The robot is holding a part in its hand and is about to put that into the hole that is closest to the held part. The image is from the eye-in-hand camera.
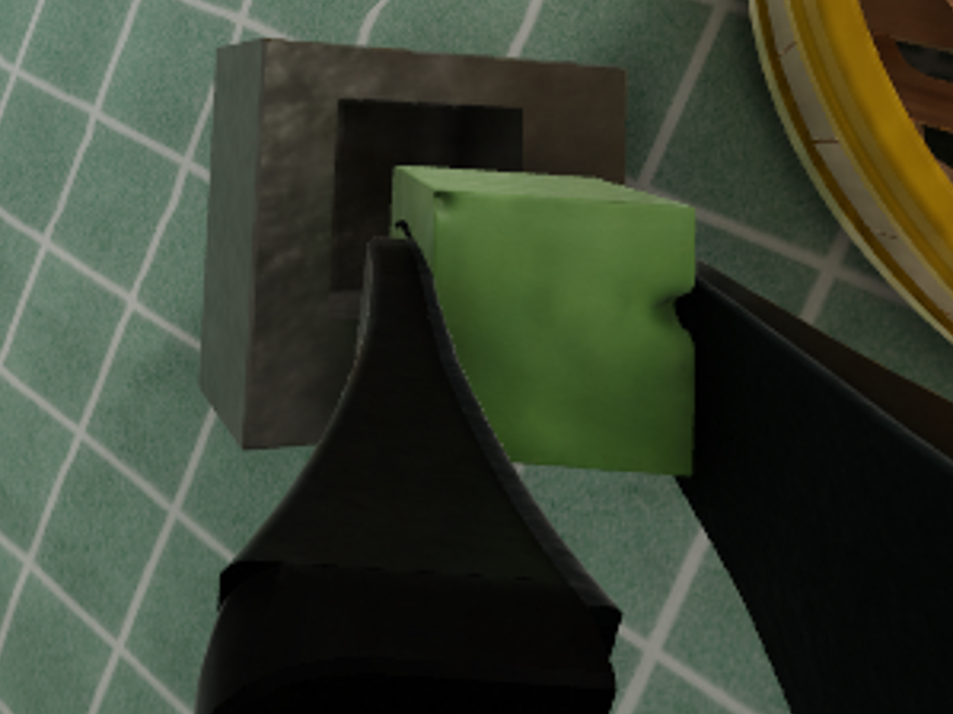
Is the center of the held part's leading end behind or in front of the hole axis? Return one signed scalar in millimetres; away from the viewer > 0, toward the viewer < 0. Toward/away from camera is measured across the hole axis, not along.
8.8
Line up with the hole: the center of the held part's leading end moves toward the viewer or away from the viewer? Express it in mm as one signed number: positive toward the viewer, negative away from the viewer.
8.8
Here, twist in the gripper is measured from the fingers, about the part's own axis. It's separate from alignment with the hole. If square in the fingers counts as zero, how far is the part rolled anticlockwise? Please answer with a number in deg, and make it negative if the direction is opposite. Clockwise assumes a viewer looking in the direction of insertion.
-1
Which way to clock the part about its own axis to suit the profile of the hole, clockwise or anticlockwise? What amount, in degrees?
0°
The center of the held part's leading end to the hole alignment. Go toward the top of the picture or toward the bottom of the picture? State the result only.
Up
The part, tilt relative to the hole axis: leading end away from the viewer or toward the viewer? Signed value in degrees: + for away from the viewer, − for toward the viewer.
17
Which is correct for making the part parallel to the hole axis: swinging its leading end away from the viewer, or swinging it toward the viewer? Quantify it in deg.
17° toward
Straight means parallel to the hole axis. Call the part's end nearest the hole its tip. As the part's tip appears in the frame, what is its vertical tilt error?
Tip tilted up
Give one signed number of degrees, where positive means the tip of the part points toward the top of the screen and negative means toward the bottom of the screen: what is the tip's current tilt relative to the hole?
6
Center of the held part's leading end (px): (490, 274)
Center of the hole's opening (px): (431, 209)
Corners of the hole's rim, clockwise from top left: (337, 97), (525, 107), (520, 315), (328, 321)
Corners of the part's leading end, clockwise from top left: (392, 164), (597, 176), (589, 385), (381, 372)
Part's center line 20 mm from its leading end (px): (534, 307)
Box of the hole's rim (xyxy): [328, 97, 525, 321]
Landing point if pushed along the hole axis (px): (462, 263)
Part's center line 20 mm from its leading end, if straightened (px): (574, 305)
